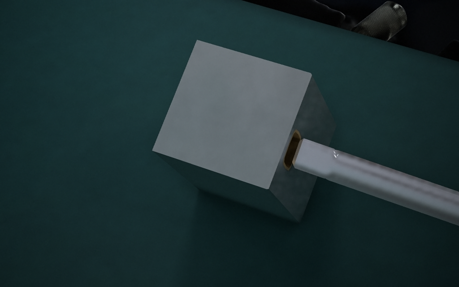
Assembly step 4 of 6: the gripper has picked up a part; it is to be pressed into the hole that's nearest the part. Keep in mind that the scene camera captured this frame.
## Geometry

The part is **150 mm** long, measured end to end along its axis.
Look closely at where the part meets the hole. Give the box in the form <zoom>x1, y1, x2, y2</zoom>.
<zoom>270, 100, 390, 220</zoom>
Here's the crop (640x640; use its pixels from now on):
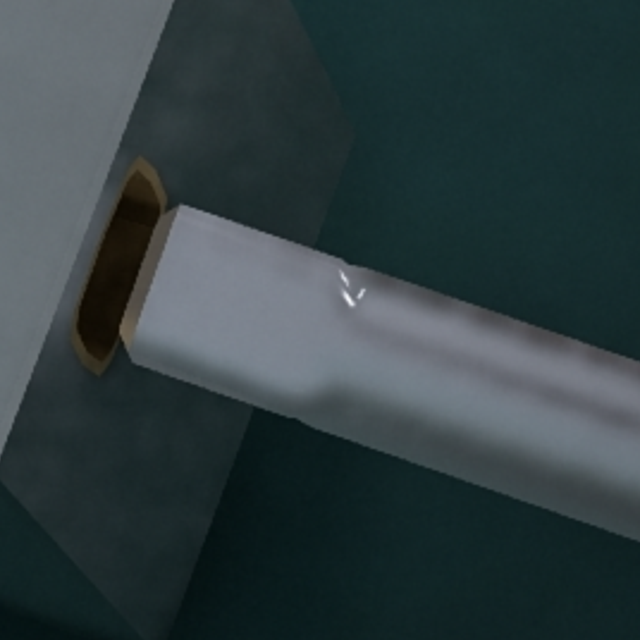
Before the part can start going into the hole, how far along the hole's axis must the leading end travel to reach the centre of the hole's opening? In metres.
0.0014 m
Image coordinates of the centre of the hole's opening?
(119, 267)
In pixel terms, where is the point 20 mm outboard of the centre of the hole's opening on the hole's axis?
(434, 368)
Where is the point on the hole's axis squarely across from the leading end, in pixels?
(140, 273)
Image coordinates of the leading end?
(141, 278)
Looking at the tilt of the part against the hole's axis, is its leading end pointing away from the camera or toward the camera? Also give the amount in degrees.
10.9° toward
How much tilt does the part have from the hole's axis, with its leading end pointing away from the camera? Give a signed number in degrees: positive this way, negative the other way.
-10.9
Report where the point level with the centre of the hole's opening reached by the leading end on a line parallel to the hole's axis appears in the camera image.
(119, 271)
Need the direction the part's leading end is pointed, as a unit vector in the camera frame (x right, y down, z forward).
[-0.94, -0.33, 0.13]
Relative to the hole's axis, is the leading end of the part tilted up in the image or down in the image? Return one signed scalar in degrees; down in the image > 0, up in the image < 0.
-1.3
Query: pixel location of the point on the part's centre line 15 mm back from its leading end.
(380, 361)
